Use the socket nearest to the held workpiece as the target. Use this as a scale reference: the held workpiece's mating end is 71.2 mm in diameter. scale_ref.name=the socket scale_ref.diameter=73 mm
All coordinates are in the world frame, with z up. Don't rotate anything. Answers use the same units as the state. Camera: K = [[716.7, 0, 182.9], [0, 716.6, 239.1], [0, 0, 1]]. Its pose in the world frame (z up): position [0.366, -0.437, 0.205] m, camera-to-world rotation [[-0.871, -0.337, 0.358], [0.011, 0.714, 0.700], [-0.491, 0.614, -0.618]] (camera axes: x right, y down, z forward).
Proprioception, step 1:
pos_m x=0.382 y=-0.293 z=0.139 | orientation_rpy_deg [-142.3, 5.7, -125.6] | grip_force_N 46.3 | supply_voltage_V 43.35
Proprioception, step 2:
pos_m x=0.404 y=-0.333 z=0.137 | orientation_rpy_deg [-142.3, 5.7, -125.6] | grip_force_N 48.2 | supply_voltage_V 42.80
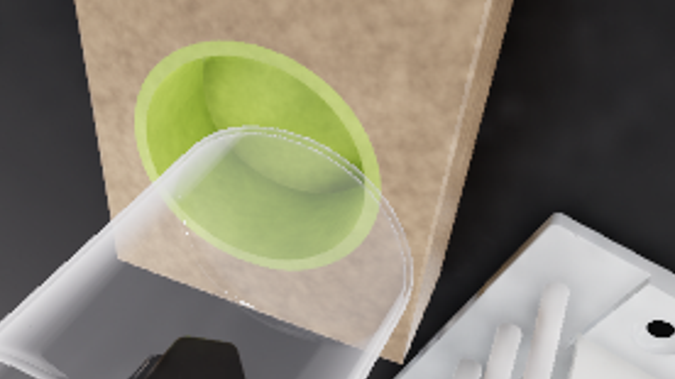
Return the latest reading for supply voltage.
42.80 V
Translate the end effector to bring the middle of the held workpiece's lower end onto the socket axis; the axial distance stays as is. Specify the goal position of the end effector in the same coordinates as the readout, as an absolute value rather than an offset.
x=0.427 y=-0.332 z=0.137
